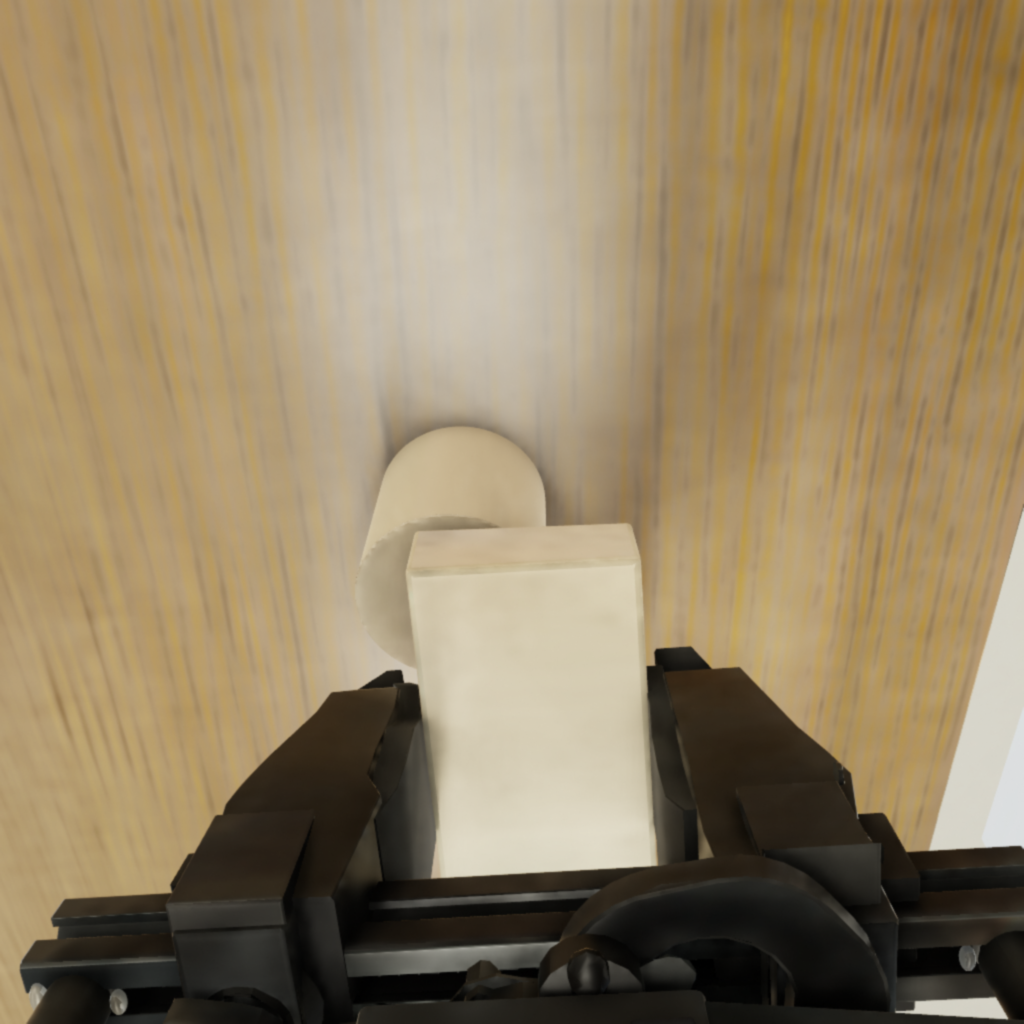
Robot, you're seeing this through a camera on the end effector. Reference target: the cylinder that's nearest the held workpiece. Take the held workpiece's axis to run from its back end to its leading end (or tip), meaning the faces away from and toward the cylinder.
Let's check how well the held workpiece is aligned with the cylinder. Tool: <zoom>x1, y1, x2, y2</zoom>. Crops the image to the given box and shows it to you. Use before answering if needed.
<zoom>310, 484, 850, 1024</zoom>
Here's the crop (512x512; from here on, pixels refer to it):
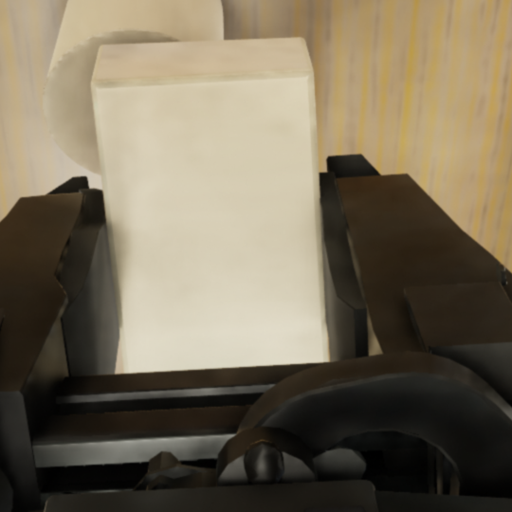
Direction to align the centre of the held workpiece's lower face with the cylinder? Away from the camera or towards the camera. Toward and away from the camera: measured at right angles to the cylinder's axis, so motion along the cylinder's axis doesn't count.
Towards
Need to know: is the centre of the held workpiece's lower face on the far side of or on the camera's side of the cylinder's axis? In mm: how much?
13 mm to the far side
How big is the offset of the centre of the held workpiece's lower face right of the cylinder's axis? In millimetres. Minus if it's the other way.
14
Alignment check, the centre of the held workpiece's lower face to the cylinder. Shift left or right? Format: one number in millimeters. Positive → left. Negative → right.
14
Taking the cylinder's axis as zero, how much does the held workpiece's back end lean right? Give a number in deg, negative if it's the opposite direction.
-1
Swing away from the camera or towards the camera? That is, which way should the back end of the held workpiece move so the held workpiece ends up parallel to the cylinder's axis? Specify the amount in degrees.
12° away
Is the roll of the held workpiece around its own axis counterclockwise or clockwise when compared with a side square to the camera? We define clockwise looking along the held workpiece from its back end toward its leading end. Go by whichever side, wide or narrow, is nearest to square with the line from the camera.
Counterclockwise
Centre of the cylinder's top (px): [133, 110]
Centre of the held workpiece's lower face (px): [217, 221]
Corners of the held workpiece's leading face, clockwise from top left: [98, 45], [305, 31], [322, 378], [140, 387]
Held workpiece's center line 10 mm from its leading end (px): [217, 257]
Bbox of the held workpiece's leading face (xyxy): [98, 31, 322, 387]
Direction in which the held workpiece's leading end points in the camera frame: [0.03, -0.32, 0.95]
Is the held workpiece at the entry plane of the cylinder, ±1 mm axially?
No
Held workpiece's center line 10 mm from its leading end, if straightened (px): [218, 268]
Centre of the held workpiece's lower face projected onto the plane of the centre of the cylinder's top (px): [216, 176]
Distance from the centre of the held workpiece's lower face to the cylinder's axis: 19 mm
